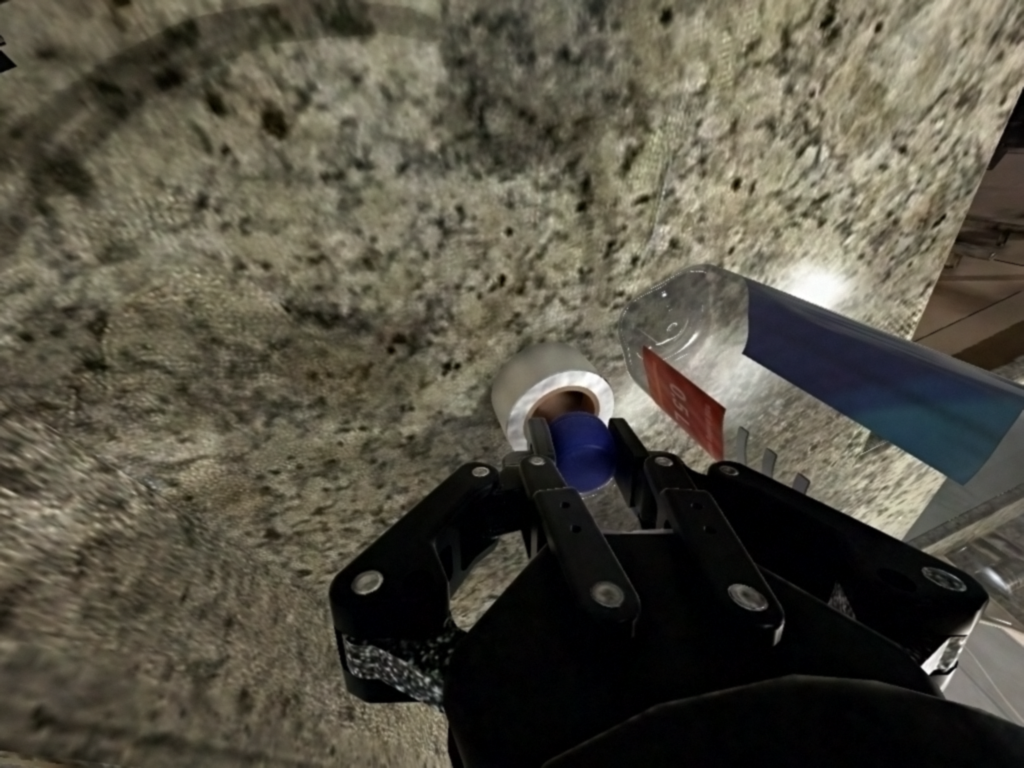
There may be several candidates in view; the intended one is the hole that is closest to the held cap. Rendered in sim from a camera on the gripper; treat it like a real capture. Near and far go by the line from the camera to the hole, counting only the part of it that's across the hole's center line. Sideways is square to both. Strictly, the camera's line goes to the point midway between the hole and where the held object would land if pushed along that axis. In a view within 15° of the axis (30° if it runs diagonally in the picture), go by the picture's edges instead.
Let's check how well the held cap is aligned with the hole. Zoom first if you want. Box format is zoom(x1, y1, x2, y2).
zoom(520, 380, 650, 510)
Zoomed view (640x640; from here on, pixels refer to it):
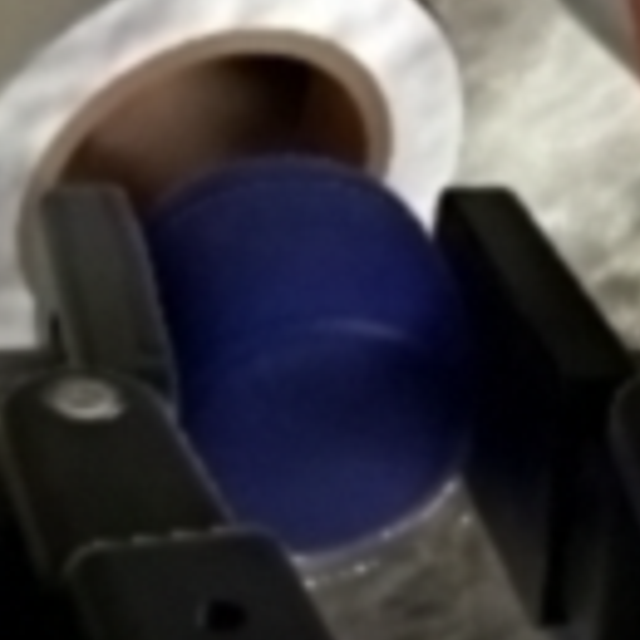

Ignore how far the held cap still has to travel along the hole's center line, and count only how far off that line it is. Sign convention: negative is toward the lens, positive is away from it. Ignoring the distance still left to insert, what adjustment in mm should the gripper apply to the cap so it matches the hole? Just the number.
2.0

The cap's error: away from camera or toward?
Toward the camera.

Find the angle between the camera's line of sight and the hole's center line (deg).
46

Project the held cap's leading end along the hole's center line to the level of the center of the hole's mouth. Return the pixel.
(203, 184)

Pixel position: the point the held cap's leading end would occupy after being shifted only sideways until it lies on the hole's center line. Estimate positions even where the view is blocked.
(271, 295)

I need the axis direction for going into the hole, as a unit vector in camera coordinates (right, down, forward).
[-0.29, -0.54, 0.79]

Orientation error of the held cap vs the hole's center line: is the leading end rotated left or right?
Right

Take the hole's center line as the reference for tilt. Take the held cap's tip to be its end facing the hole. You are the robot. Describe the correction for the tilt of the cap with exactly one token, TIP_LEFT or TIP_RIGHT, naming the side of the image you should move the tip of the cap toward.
TIP_LEFT

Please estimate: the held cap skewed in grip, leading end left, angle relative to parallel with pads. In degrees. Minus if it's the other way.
1

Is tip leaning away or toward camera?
away

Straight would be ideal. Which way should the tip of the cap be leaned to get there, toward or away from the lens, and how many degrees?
Toward the lens, 11°

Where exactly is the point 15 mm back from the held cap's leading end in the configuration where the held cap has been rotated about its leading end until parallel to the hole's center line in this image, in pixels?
(341, 394)

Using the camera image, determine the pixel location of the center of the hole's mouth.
(208, 197)

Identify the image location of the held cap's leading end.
(267, 281)
